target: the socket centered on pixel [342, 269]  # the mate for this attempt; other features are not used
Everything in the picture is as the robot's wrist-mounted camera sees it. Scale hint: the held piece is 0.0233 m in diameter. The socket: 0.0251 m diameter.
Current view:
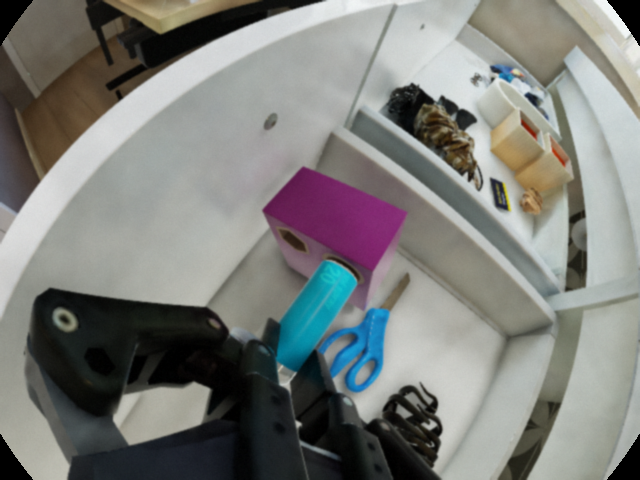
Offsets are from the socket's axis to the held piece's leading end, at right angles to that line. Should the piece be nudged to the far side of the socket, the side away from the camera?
Yes
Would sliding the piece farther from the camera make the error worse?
No
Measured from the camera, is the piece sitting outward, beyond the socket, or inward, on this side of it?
Inward
